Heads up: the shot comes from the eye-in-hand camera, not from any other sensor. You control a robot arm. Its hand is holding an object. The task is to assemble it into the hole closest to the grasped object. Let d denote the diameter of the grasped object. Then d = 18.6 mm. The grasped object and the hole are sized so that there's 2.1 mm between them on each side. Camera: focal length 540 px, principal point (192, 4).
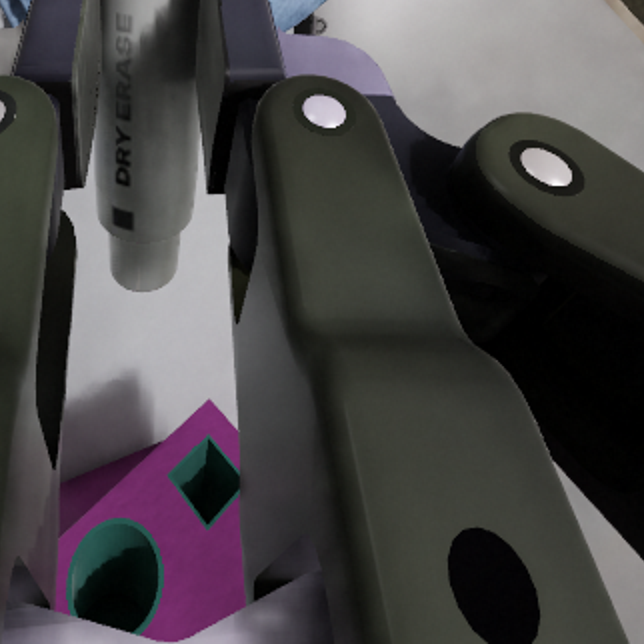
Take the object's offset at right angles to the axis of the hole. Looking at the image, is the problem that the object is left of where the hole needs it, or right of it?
It's right of it.

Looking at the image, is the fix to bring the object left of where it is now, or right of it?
The fix is to bring it left.
